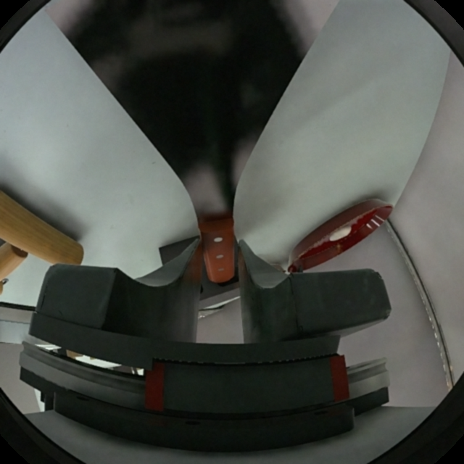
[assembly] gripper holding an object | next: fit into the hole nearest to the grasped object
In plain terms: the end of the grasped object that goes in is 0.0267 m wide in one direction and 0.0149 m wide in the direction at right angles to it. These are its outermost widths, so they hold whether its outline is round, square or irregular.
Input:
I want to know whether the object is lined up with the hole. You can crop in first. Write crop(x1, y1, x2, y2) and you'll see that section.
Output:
crop(160, 230, 260, 330)
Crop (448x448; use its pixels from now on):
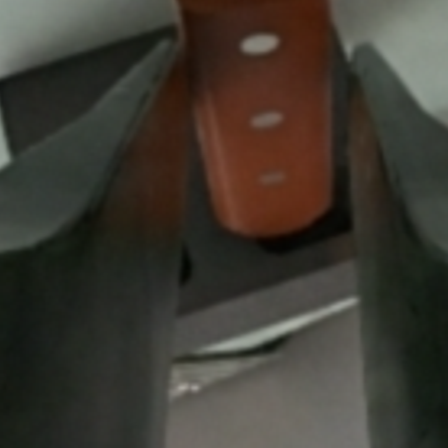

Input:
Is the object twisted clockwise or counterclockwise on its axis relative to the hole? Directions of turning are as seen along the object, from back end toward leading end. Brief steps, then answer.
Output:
Across its leading end, its midline runs from (247,209) to (296,201)
Matched to the hole, that would run from (248,213) to (295,197)
So it's rolled about 9° clockwise
=> Clockwise

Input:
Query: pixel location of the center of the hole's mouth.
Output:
(308,209)

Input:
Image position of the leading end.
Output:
(272,205)

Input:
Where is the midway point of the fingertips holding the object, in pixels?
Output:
(258,34)

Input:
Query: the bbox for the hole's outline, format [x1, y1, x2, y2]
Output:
[247, 165, 370, 255]

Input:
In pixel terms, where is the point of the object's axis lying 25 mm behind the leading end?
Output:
(268,171)

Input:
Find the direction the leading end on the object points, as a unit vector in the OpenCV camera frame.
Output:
[-0.02, 0.48, 0.88]

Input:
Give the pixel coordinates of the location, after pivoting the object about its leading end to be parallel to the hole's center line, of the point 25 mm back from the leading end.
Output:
(269,173)

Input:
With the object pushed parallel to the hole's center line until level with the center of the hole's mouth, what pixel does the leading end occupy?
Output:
(272,208)
